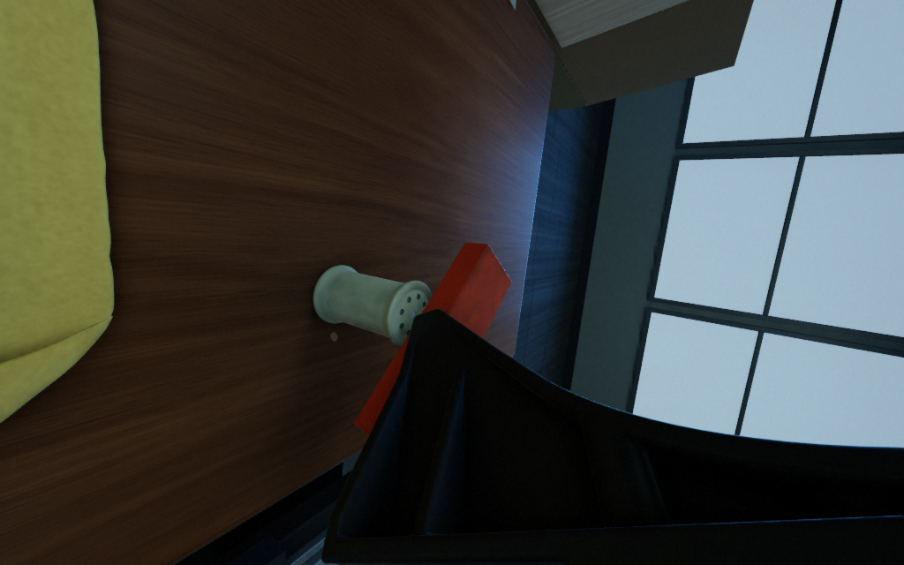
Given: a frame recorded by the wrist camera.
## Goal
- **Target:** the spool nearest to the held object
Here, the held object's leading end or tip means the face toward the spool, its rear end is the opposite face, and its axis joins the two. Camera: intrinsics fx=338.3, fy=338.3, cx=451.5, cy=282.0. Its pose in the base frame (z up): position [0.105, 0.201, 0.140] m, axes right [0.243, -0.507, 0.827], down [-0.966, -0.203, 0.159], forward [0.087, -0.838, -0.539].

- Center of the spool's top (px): x=413, y=314
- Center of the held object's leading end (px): x=433, y=338
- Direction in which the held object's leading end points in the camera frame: [-0.74, -0.13, 0.67]
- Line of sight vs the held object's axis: 47.6°
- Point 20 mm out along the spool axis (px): x=452, y=325
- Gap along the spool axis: 7.0 mm
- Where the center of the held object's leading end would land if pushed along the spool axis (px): x=420, y=334
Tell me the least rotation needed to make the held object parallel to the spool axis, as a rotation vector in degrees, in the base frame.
[9, 0, 0]
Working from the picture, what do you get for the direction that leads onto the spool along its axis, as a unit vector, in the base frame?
[0.00, 0.00, -1.00]
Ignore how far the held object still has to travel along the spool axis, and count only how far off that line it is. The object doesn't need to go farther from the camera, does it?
No, it doesn't.
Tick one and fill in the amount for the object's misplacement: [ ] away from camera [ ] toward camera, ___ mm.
Away from camera, 9.0 mm
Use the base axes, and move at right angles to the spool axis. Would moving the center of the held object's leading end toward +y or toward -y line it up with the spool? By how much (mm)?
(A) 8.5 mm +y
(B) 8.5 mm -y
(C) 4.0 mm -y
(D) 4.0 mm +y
A
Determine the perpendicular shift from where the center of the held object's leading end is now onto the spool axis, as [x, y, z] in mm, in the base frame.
[8.0, 8.5, 0.0]
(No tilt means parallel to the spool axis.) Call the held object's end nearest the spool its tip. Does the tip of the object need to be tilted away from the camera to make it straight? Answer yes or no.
no
